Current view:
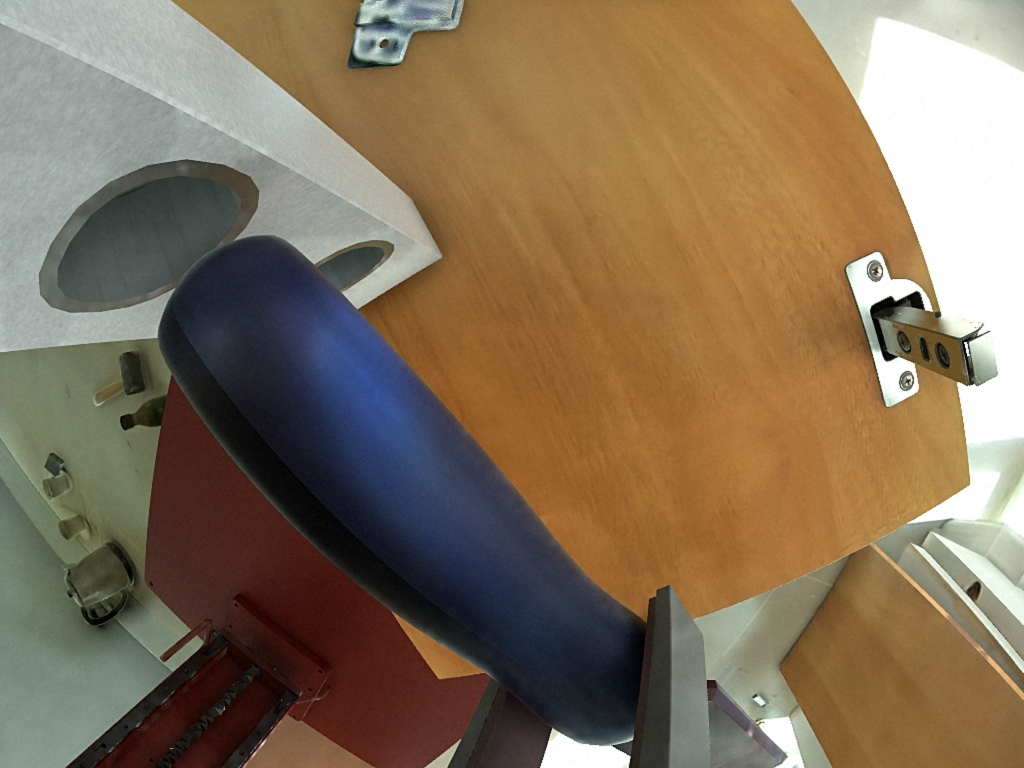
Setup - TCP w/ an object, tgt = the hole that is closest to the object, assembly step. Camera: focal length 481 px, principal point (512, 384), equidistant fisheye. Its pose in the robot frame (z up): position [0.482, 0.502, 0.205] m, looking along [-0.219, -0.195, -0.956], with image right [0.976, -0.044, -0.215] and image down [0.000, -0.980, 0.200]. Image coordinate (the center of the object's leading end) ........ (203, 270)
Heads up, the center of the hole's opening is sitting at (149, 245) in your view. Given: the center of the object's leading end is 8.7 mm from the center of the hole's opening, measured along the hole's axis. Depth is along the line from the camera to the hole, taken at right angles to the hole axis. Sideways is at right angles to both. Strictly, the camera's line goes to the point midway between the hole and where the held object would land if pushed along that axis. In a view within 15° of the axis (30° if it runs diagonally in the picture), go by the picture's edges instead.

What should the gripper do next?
Tilt the object's back end 15 degrees left and 5 degrees closer to the camera, pivoting on its leading end. Shift the object 7.2 mm left. Then guide it straight in.
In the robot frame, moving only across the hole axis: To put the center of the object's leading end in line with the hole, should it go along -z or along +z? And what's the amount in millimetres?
+z, 5.1 mm
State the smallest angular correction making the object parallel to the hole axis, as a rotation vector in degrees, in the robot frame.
[-13, -6, -7]
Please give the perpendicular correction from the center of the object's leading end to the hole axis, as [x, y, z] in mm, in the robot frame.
[-4.6, -2.3, 5.1]
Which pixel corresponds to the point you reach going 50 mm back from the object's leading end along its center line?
(399, 495)
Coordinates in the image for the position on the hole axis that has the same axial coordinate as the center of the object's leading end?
(164, 289)
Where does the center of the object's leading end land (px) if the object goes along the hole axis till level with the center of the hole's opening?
(187, 227)
